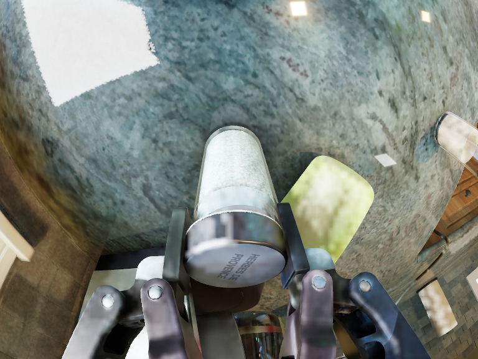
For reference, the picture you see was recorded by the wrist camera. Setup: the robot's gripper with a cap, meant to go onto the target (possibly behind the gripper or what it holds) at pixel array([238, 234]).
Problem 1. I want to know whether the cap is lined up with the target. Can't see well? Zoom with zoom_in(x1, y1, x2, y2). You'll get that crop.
zoom_in(140, 150, 320, 330)
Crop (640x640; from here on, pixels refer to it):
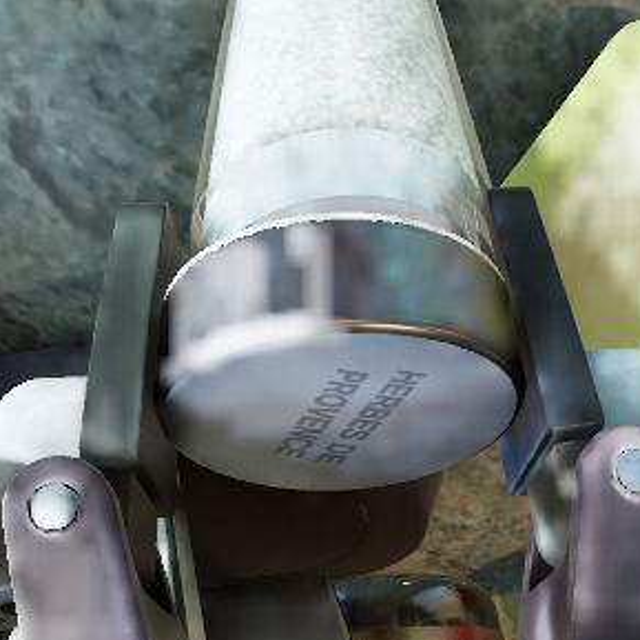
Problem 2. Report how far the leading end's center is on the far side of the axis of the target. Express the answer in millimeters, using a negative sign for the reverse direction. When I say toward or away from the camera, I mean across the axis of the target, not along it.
0
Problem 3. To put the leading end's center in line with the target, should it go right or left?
Right
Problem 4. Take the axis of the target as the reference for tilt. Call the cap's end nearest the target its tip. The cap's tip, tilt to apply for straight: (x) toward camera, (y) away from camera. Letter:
y
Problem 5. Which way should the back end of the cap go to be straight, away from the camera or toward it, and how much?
Toward the camera, 3.4 degrees.
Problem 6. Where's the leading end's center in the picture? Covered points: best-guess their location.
(335, 326)
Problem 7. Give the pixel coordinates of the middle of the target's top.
(349, 299)
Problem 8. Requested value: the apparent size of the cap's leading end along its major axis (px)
346 px
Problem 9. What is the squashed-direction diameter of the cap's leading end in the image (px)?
195 px
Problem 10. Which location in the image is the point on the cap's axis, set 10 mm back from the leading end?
(338, 394)
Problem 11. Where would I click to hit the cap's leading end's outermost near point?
(326, 209)
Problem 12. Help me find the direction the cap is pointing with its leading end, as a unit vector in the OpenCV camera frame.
[-0.05, -0.63, 0.77]
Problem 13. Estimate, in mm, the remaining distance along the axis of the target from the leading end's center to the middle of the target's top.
4 mm
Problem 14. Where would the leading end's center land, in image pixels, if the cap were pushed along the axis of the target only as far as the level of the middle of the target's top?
(334, 301)
